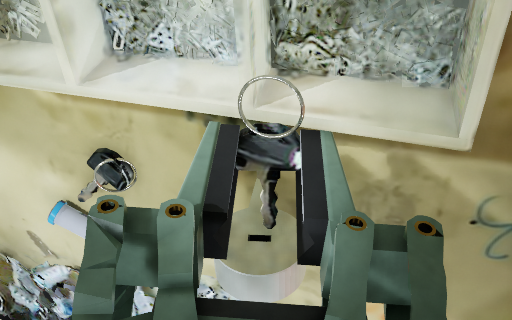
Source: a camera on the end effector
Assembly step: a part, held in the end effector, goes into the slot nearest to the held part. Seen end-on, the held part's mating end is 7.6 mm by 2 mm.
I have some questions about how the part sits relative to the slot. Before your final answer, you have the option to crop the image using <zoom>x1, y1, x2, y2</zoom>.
<zoom>210, 160, 310, 260</zoom>
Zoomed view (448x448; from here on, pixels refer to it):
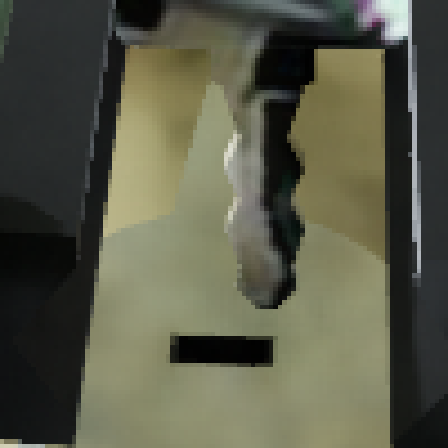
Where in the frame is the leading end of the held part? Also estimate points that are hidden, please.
(267, 302)
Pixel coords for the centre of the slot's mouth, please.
(222, 350)
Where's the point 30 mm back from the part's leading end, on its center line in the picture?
(262, 74)
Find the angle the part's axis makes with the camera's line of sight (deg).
43°
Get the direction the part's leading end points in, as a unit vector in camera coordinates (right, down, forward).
[0.03, 0.78, 0.62]
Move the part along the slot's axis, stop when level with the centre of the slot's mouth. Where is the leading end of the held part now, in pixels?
(267, 332)
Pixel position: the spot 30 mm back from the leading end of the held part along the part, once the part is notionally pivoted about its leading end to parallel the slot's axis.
(265, 68)
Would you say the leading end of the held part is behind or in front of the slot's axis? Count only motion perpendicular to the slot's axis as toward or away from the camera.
Behind
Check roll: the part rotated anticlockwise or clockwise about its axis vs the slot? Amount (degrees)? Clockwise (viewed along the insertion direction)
Anticlockwise, 1°
